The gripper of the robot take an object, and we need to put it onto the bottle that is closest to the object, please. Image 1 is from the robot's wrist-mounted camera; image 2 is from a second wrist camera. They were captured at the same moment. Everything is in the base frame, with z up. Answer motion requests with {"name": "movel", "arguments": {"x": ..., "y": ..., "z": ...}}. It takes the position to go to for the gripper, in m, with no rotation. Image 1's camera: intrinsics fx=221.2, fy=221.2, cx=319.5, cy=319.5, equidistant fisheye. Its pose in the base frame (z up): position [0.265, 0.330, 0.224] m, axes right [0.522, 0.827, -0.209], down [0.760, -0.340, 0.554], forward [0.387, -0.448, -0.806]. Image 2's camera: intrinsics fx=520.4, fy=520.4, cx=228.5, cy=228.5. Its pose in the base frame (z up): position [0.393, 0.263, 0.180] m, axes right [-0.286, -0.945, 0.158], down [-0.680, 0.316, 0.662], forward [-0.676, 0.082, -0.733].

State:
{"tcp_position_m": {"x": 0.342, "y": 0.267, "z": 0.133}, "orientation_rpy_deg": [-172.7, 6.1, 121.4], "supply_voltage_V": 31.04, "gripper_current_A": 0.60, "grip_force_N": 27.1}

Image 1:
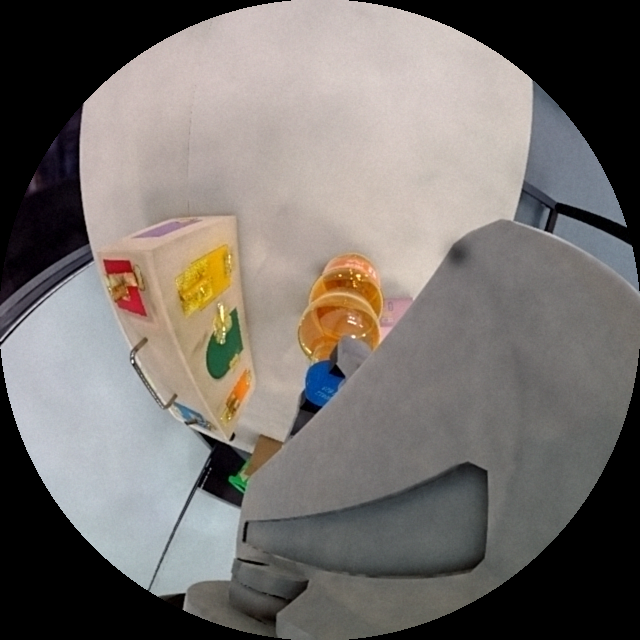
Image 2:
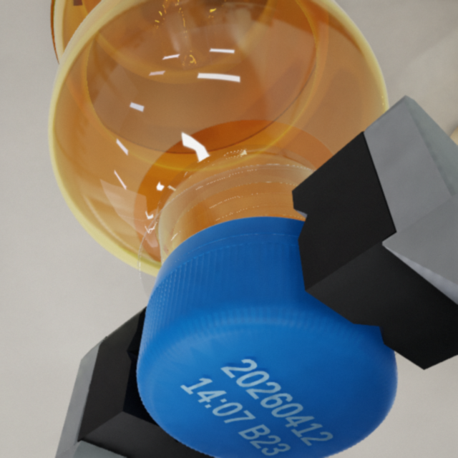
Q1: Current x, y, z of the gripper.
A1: {"x": 0.342, "y": 0.267, "z": 0.133}
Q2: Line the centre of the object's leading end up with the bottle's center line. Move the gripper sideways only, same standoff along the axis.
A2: {"name": "movel", "arguments": {"x": 0.342, "y": 0.267, "z": 0.133}}
